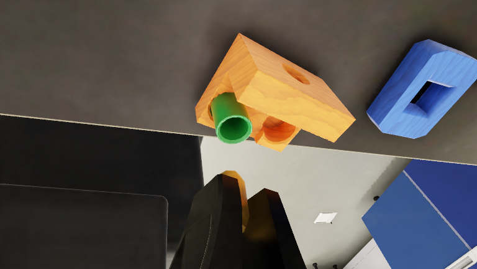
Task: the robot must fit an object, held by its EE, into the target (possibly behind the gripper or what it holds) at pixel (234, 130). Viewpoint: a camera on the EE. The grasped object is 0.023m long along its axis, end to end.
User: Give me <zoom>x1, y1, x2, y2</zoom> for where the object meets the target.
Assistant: <zoom>160, 90, 290, 220</zoom>
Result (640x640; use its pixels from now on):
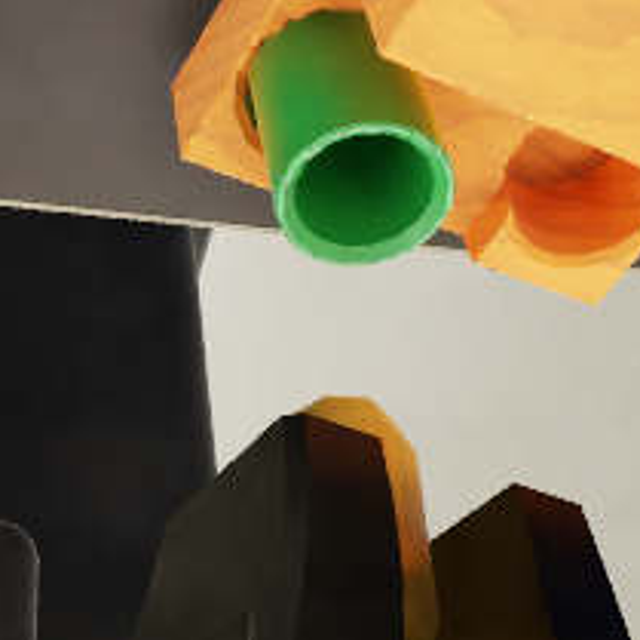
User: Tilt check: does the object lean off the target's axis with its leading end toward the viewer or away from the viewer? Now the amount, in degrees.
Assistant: toward, 1°
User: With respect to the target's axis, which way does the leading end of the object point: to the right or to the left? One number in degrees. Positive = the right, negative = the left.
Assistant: +6
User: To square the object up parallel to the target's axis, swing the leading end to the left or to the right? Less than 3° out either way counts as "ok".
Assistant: left
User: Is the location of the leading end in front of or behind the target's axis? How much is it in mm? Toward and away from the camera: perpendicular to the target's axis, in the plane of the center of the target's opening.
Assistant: in front, 2.9 mm
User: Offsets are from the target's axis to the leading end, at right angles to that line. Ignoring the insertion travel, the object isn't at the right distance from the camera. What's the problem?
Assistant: It's too close to the camera.
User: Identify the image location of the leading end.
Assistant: (338, 428)
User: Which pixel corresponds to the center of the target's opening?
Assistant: (367, 198)
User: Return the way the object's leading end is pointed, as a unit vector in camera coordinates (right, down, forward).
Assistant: [-0.09, -0.66, 0.74]
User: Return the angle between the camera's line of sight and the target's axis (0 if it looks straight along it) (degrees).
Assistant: 40°
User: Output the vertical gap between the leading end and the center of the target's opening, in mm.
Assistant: 30.2 mm
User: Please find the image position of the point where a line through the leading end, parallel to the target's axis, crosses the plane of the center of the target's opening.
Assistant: (288, 194)
